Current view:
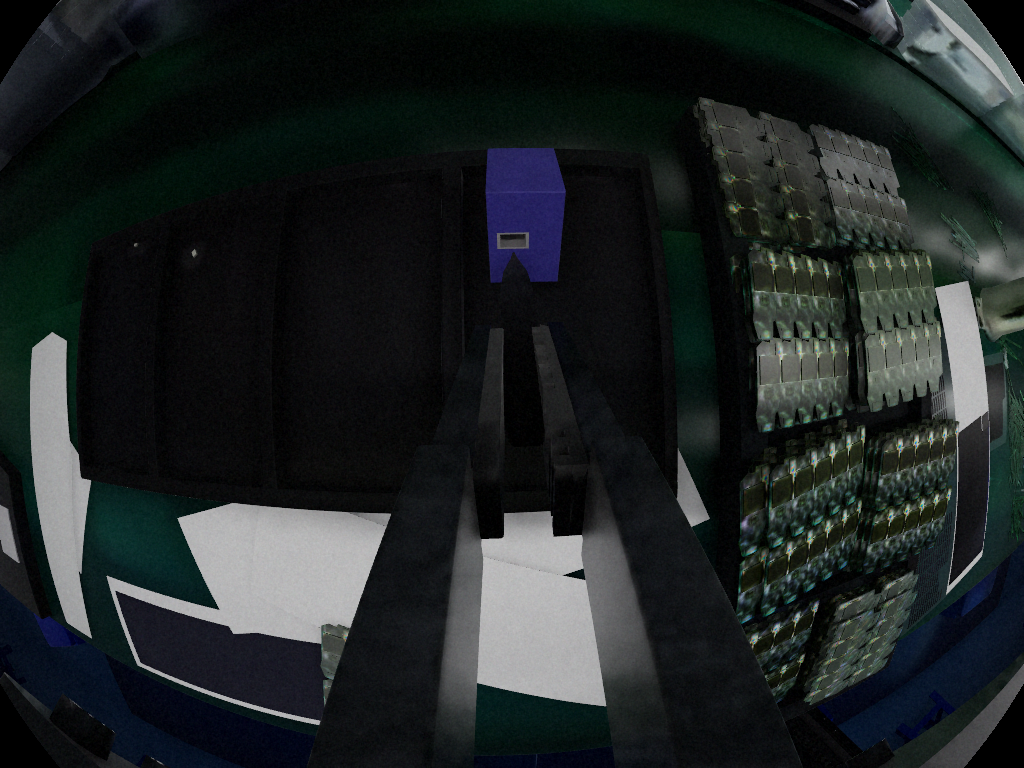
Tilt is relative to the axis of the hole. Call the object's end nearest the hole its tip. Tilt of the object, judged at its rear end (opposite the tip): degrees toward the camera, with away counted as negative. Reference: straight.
24°
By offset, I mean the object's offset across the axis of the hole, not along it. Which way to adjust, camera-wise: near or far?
Near.
